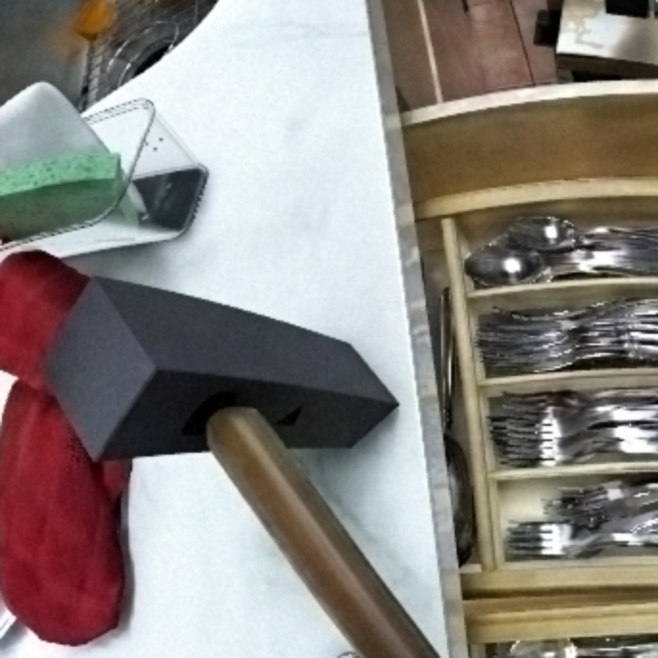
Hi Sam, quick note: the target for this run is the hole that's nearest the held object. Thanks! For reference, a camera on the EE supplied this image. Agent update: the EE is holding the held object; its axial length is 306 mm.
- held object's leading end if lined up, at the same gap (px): (213, 421)
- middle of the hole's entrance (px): (209, 414)
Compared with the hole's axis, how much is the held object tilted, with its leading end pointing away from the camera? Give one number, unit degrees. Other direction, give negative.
-1
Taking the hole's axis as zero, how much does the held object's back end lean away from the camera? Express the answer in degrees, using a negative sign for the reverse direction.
1
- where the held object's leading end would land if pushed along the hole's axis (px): (220, 411)
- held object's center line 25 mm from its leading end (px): (273, 485)
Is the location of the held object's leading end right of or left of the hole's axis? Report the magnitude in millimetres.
2.9 mm right
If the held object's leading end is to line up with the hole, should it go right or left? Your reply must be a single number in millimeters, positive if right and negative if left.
-2.9
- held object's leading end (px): (224, 418)
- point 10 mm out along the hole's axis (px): (227, 440)
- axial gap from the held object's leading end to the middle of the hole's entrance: 2.6 mm
